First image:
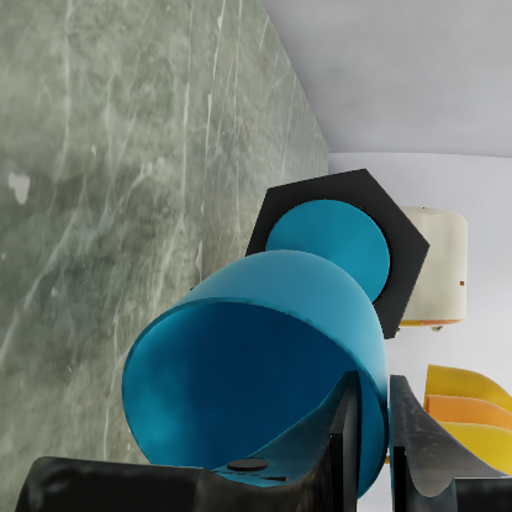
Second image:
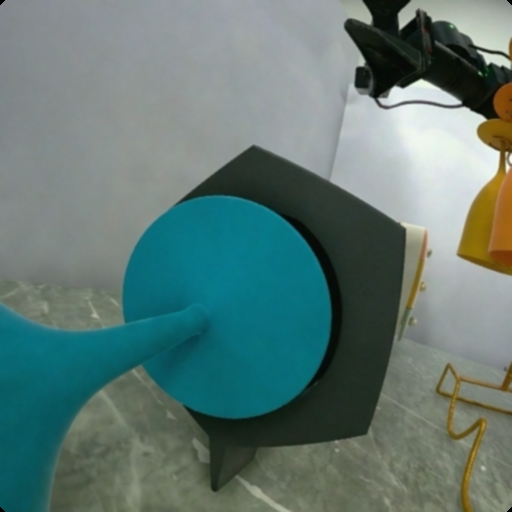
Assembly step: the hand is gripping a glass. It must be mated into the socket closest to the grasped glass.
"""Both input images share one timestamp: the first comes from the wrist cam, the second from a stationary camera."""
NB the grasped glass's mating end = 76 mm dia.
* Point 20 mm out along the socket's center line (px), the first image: x=325, y=262
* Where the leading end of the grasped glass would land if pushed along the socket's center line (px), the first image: x=328, y=260
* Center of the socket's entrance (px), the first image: x=330, y=261
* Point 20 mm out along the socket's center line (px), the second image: x=190, y=314
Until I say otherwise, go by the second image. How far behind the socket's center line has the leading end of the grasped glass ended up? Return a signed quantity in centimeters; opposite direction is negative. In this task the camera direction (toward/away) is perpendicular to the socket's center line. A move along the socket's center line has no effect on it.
0.11
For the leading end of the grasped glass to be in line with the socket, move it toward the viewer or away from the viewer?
Toward
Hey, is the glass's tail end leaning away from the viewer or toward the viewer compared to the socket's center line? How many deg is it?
14° toward
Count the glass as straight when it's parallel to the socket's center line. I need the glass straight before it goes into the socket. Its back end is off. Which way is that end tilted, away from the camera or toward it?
Toward the camera.
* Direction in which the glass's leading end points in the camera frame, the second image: [0.27, 0.03, 0.96]
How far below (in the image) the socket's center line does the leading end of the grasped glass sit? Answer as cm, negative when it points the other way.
0.06
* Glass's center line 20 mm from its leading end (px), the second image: x=174, y=328
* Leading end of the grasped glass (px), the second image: x=209, y=314
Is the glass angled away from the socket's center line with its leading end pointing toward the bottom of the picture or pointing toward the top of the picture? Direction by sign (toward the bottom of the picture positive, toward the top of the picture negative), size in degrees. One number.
-8
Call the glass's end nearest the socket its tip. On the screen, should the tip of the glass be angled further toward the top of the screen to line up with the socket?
No
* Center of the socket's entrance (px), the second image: x=230, y=309
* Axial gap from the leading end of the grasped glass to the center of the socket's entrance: 1.03 cm
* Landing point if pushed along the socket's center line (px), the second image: x=228, y=311
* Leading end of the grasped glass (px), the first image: x=326, y=261
